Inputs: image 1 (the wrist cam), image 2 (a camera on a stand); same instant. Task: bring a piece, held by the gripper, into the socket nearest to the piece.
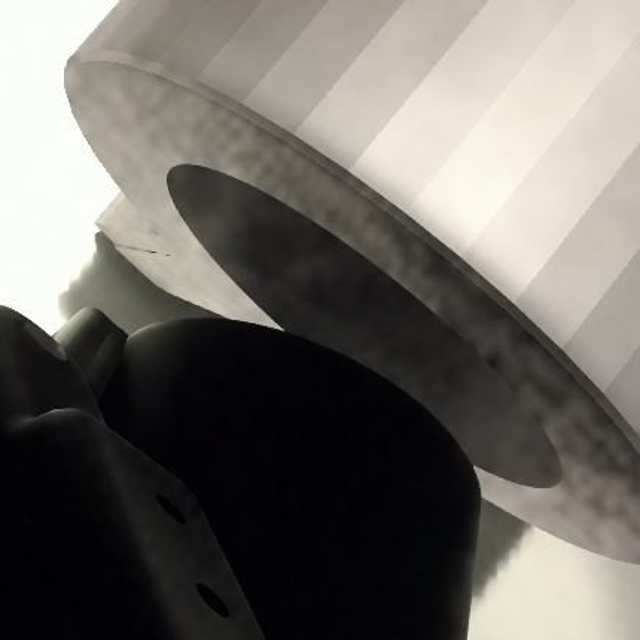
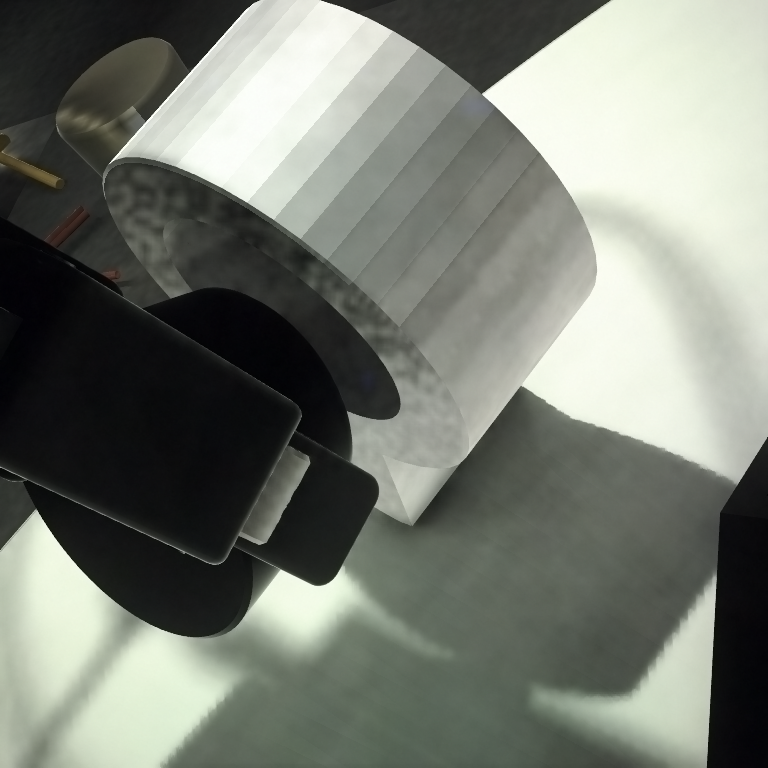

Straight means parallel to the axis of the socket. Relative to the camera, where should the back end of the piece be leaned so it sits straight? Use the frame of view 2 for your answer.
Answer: Away from the camera
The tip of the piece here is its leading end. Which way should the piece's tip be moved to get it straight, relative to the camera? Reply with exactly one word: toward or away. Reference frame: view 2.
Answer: toward
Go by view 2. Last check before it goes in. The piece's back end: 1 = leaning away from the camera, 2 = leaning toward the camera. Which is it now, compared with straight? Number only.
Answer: 2
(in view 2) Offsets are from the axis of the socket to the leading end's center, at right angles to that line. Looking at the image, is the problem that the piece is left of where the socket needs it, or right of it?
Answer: It's right of it.
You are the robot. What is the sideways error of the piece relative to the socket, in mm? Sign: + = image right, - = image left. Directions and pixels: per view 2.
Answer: +6.0 mm
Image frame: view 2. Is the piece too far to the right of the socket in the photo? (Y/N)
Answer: Y
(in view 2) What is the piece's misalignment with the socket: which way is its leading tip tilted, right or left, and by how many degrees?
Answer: Right, 12 degrees
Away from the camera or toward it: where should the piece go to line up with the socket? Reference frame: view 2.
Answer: Toward it
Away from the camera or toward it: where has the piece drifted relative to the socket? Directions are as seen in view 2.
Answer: Away from it
